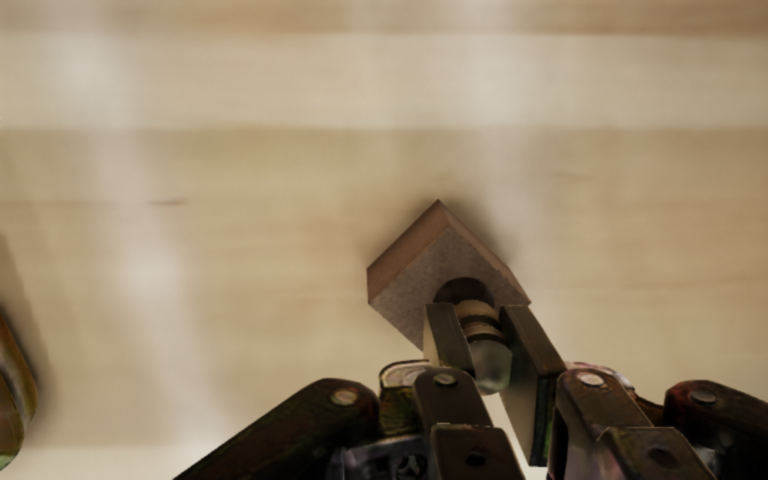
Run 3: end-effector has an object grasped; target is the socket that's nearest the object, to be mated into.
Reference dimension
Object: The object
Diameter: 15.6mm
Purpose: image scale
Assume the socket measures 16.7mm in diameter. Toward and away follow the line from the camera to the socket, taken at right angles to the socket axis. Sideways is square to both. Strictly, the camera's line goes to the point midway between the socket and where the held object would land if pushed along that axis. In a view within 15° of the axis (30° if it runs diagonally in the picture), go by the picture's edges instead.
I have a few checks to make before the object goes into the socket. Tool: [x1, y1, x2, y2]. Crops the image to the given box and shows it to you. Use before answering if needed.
[370, 260, 500, 390]
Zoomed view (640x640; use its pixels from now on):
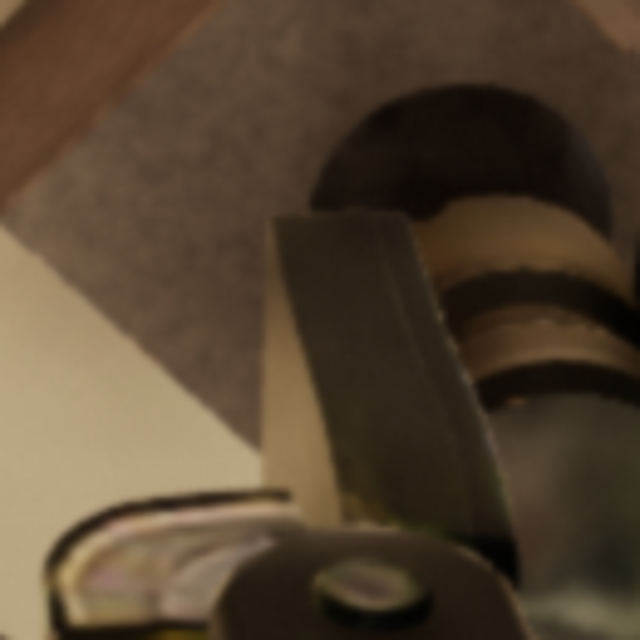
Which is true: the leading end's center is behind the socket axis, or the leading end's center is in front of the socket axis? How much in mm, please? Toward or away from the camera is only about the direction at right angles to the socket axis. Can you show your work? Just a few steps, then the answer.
Leading end at (486, 320), socket at (459, 227)
Gap along the axis ≈ 7.6 mm
Pushed straight in, it lands at (464, 262)
Its miss has a component of 34.0 px away from the viewer
Scale that way ≈ 16.79 px/mm
Offset = 34.0 / 16.79 = 2.0 mm
=> Behind, 2.0 mm
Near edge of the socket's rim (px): (407, 93)
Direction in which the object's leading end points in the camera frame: [-0.03, -0.32, 0.95]
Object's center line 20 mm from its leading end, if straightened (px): (554, 496)
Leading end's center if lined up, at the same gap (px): (481, 284)
